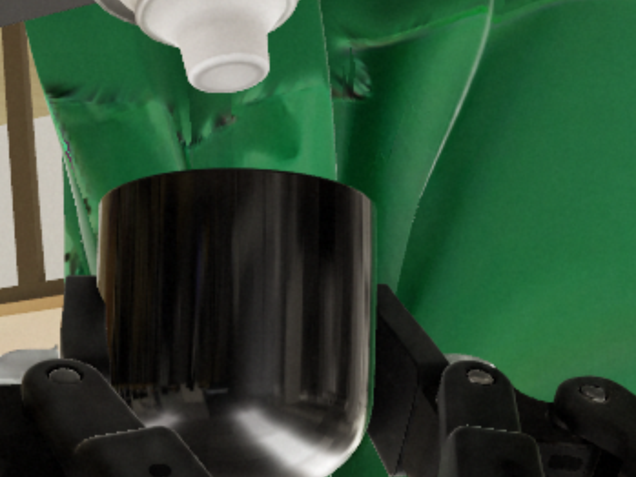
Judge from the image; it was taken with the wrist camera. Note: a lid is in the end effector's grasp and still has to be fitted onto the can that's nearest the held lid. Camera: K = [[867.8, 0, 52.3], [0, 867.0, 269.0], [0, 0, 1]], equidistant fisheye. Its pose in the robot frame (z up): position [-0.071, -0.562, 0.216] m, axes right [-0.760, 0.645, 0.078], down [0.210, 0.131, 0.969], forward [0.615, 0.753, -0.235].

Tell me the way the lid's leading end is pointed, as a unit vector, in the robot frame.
[-0.13, 0.07, -0.99]

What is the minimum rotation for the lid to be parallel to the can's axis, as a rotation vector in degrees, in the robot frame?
[-4, -8, 0]

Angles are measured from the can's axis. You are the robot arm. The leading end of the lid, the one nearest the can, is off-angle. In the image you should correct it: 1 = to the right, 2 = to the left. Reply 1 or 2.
2

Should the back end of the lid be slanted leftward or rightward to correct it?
It should be slanted rightward.

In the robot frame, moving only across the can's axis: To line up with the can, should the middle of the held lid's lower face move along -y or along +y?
-y

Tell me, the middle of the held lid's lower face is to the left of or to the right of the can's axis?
Left

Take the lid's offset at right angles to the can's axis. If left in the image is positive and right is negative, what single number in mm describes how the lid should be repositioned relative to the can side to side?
-2 mm

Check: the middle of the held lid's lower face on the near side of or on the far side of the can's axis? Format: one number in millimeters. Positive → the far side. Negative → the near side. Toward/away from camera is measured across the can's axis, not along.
+11

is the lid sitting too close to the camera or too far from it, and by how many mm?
too far from the camera, 11 mm

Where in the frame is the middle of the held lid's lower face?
(237, 212)

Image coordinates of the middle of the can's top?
(229, 77)

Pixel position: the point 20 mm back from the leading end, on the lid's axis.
(235, 314)

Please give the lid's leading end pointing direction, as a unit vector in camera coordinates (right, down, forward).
[0.07, -0.98, 0.20]

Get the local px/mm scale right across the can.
5.3

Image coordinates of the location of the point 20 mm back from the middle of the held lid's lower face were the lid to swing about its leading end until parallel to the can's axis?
(251, 314)

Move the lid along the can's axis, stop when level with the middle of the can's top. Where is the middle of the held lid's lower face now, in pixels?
(221, 102)

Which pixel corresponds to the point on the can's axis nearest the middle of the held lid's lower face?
(247, 193)

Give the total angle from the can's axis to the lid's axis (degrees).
8
